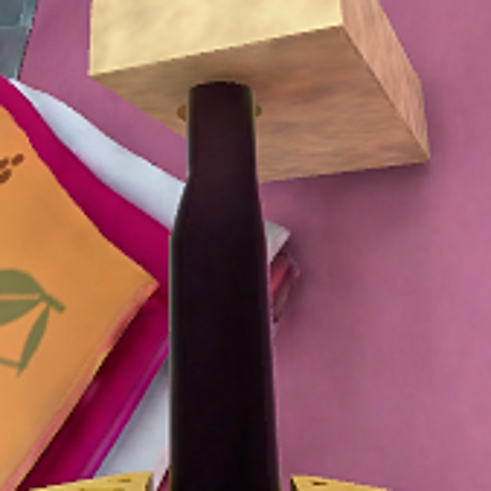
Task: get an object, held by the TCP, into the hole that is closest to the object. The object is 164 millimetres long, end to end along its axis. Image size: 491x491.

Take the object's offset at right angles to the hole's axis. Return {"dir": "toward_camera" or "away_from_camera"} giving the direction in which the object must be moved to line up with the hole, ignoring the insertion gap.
{"dir": "away_from_camera"}
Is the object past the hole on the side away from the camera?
No
